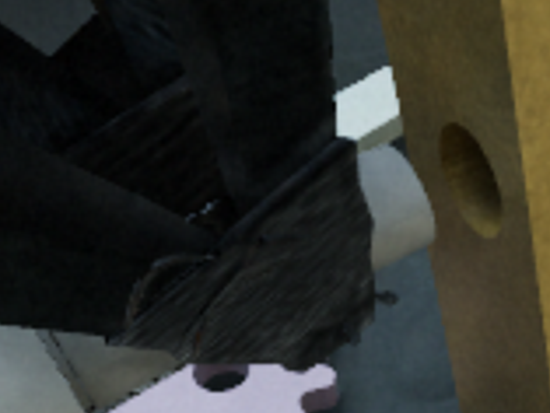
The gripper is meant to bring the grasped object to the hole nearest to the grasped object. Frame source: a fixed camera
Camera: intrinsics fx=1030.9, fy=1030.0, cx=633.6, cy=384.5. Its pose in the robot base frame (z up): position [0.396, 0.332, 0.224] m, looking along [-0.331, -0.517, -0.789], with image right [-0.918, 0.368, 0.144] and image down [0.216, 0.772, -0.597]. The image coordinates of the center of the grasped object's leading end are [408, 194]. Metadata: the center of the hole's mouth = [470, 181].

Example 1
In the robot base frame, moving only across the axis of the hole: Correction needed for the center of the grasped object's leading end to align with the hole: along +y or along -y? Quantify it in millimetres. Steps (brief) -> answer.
Move down in the image ≈ 1.1 mm, along [-0.19, 0.70, -0.68]
Move farther from the camera ≈ -1.8 mm, along [0.18, -0.66, -0.73]
y: 1.1 × 0.7 + -1.8 × -0.66 = 2.0 mm
Answer: +y, 2.0 mm
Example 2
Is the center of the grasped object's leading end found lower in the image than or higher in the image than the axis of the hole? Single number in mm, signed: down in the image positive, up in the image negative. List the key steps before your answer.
Leading end at [408, 194], hole at [470, 181]
Gap along the axis ≈ 8.0 mm
Pushed straight in, it lands at [461, 174]
Its miss has a component of 8.8 px up in the image
Scale that way ≈ 7.69 px/mm
Offset = 8.8 / 7.69 = 1.1 mm
Answer: -1.1
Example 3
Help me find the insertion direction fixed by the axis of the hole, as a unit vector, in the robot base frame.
[-0.97, -0.26, 0.00]
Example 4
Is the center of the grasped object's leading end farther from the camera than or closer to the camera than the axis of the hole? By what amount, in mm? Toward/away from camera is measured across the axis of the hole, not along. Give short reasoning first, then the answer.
Leading end at [408, 194], hole at [470, 181]
Gap along the axis ≈ 8.0 mm
Pushed straight in, it lands at [461, 174]
Its miss has a component of 5.4 px farther from the camera
Scale that way ≈ 2.96 px/mm
Offset = 5.4 / 2.96 = 1.8 mm
Answer: farther, 1.8 mm
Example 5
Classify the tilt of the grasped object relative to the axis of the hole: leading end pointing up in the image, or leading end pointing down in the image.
up
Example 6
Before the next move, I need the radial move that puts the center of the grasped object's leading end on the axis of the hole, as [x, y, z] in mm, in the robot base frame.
[-0.5, 2.0, 0.6]
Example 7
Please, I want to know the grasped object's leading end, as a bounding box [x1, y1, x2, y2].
[381, 143, 436, 242]
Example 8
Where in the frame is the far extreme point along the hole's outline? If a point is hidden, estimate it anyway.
[448, 188]
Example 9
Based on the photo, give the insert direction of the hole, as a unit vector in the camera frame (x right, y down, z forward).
[0.79, -0.41, 0.45]
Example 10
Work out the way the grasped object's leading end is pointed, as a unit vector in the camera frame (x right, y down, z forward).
[0.79, -0.46, 0.40]
